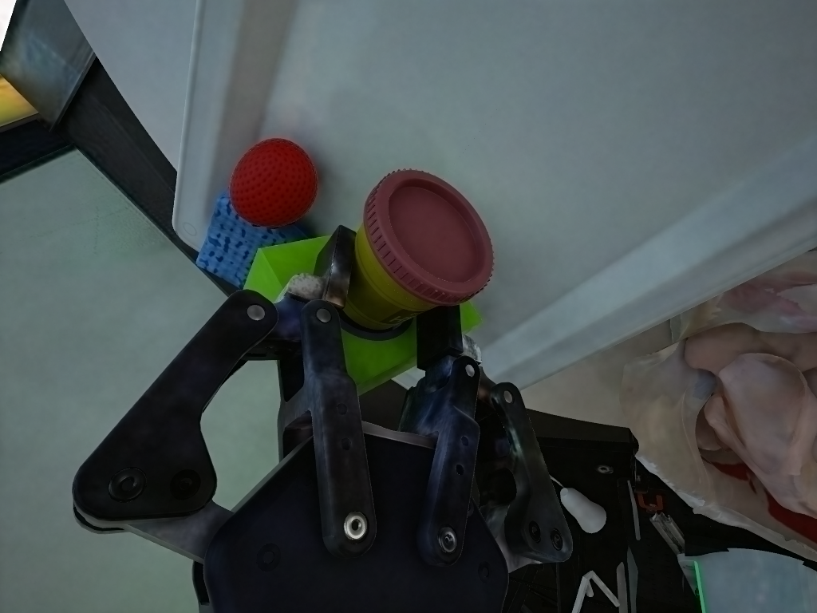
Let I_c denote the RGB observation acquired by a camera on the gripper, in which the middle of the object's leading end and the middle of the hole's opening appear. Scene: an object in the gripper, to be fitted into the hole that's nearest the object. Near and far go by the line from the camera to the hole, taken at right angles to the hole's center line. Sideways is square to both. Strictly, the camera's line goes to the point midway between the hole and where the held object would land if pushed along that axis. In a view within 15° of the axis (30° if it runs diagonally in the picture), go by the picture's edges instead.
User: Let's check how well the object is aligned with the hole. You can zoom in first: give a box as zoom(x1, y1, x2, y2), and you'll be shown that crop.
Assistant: zoom(260, 200, 470, 410)
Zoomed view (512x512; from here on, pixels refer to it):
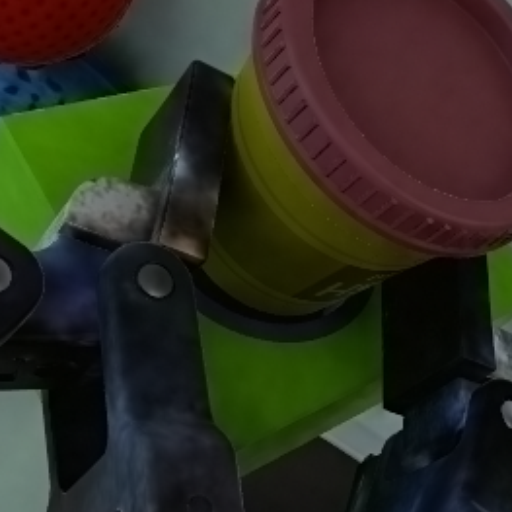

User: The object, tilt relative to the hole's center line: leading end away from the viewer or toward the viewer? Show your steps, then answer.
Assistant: Leading end at (271, 222)
50 mm back along its center line: (436, 72)
If it were straight, that would be at (418, 41)
The difference has a component of 9.7 px toward the viewer
At about 4.1 px/mm, that's 9.7 / 4.1 = 2.4 mm
Its back end leans asin(2.4 / 50) = 3° that way, so its leading end points away from the viewer
So: Away

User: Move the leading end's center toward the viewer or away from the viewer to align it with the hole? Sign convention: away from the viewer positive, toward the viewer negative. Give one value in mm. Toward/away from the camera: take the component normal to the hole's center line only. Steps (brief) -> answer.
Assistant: Leading end at (271, 222), hole at (261, 219)
Gap along the axis ≈ 2.9 mm
Pushed straight in, it lands at (264, 230)
Its miss has a component of 7.0 px toward the viewer
Scale that way ≈ 4.1 px/mm
Offset = 7.0 / 4.1 = 1.7 mm
So: 1.7

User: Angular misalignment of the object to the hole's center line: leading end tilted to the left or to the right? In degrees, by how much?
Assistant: 5 degrees left
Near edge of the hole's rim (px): (202, 293)
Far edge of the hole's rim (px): (312, 157)
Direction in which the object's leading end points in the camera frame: [-0.54, 0.40, 0.74]
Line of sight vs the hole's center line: 42 degrees
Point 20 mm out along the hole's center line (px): (311, 158)
